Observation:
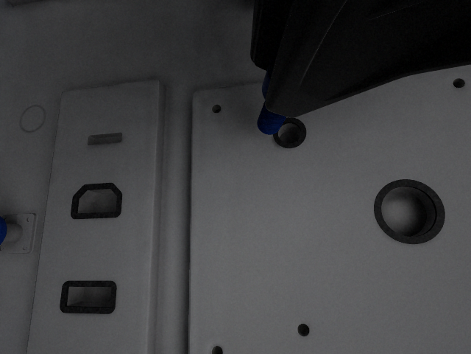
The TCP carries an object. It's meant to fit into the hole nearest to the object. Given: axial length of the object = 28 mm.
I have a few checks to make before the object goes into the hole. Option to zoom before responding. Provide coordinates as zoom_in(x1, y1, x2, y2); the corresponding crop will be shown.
zoom_in(220, 90, 320, 190)
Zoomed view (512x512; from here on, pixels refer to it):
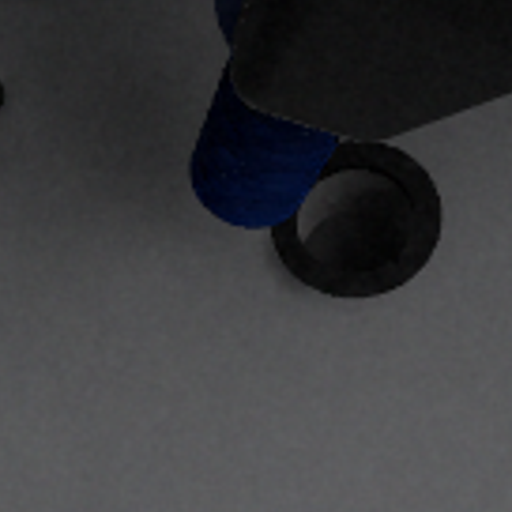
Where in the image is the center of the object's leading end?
(247, 178)
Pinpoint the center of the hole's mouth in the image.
(355, 217)
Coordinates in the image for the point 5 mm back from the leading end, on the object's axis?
(264, 142)
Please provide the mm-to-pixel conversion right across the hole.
13.5
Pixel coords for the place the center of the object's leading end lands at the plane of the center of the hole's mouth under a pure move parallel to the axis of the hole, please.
(258, 246)
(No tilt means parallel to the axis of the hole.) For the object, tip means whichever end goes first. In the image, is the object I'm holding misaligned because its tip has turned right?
No
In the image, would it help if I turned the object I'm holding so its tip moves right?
Yes
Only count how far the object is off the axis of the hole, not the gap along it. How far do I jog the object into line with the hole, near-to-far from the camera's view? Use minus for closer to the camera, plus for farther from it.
+2 mm
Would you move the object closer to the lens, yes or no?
No
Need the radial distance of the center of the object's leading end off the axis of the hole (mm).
8
